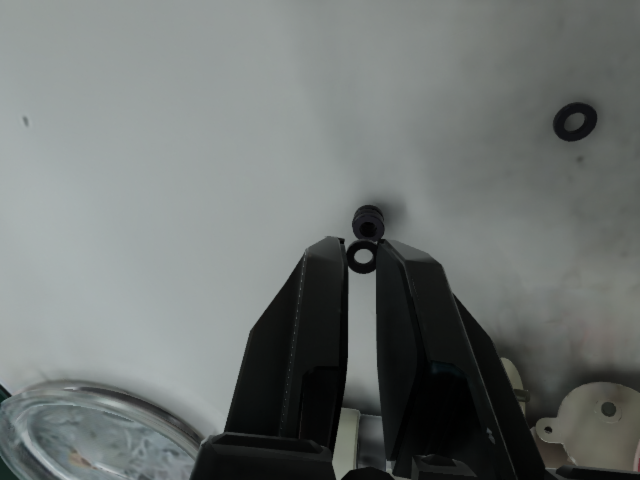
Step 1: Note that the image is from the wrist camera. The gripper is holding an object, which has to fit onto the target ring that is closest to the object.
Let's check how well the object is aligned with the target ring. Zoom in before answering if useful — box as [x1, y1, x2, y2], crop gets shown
[310, 180, 420, 290]
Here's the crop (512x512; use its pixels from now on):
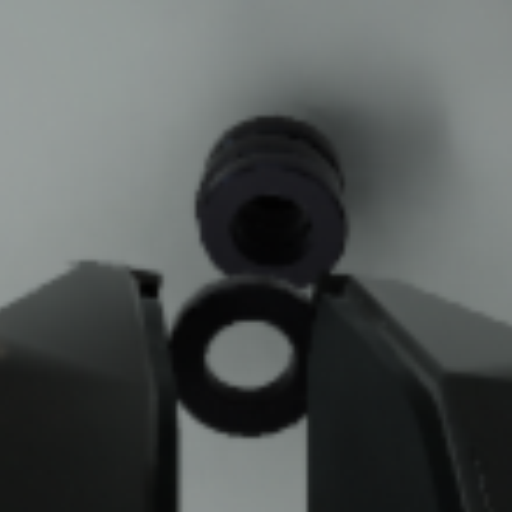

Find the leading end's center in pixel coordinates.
(248, 348)

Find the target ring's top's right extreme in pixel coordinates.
(347, 243)

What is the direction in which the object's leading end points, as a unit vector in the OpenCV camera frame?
[0.05, -0.35, 0.94]

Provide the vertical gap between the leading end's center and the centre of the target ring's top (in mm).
14.0 mm

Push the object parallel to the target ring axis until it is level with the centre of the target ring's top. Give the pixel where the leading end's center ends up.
(268, 228)

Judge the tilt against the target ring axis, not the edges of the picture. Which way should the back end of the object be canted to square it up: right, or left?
It should be canted left.

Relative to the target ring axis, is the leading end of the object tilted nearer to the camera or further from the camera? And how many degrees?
Further, 11.9 degrees

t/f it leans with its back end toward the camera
true

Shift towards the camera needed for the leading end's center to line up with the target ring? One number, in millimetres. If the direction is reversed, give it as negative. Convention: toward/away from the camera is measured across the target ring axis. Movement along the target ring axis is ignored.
-0.2
